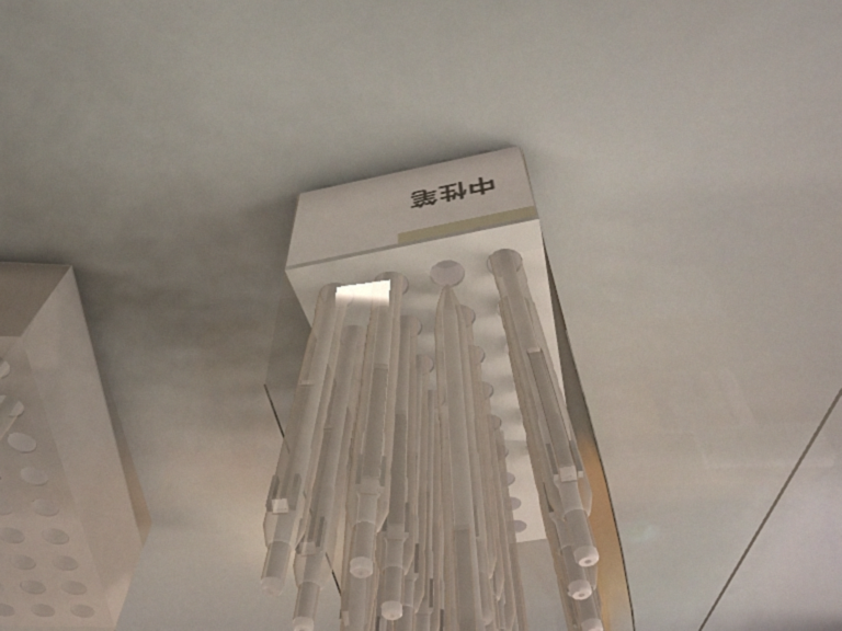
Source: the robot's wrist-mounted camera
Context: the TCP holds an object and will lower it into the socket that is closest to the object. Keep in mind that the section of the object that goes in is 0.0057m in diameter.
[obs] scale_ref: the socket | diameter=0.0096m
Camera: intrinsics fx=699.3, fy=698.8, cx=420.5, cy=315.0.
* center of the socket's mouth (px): (447, 274)
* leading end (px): (447, 284)
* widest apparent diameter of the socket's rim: 32 px
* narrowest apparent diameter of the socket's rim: 25 px
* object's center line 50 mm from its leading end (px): (456, 415)
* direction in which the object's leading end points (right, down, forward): [-0.02, -0.68, 0.73]
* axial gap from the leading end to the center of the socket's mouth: 1 mm
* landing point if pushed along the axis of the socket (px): (446, 281)

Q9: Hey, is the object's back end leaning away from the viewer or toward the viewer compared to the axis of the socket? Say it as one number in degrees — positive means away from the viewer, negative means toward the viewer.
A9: 1.0

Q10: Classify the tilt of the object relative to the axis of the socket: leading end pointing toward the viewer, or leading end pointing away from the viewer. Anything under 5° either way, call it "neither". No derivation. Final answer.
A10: neither
